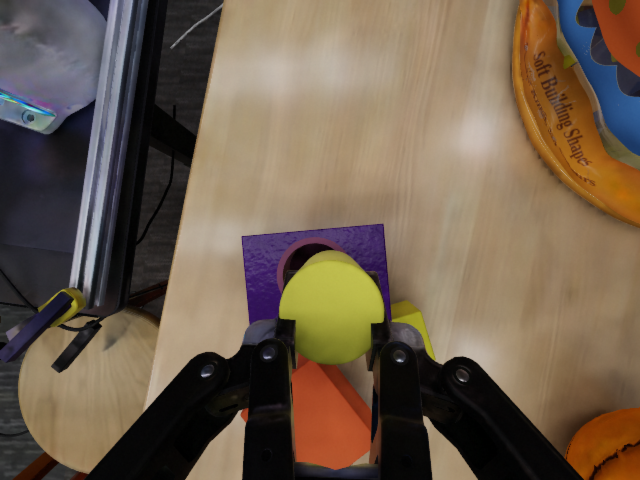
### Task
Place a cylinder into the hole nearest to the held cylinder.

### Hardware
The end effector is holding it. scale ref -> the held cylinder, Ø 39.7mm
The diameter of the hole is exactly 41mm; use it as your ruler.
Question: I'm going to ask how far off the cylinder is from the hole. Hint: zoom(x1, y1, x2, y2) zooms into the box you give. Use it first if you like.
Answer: zoom(240, 190, 430, 380)
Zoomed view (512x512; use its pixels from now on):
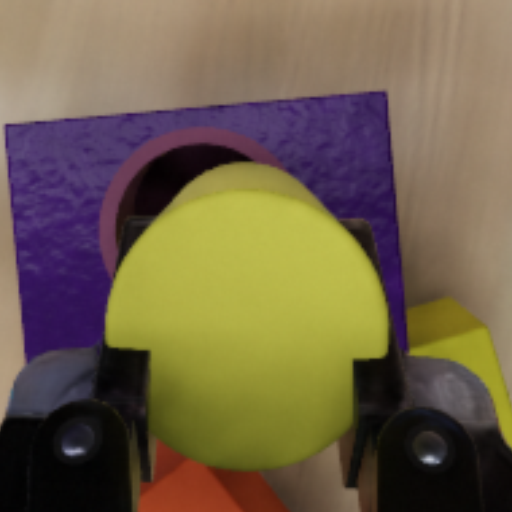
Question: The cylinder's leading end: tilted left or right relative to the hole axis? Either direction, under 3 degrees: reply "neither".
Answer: neither
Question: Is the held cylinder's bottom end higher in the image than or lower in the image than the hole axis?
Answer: lower
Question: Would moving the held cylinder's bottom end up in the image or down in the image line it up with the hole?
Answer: up
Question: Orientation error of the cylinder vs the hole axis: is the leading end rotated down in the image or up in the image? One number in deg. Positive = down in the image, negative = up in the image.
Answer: +0.1
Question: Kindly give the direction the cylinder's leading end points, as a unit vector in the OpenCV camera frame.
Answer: [0.03, -0.01, 1.00]
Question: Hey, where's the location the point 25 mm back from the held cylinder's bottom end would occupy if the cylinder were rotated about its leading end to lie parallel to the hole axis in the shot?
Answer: (247, 266)
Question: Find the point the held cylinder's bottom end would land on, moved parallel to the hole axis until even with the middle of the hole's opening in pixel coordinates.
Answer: (245, 246)
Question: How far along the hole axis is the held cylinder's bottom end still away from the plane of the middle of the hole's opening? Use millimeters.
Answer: Unclear from nearly end-on: probably 0 to 16 mm. A look from the side would settle it.
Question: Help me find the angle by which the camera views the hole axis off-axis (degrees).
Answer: 8.2 degrees
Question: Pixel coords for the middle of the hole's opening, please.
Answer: (202, 230)
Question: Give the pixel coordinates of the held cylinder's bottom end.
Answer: (245, 246)
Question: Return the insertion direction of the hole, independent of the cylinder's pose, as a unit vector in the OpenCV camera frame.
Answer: [0.02, -0.02, 1.00]
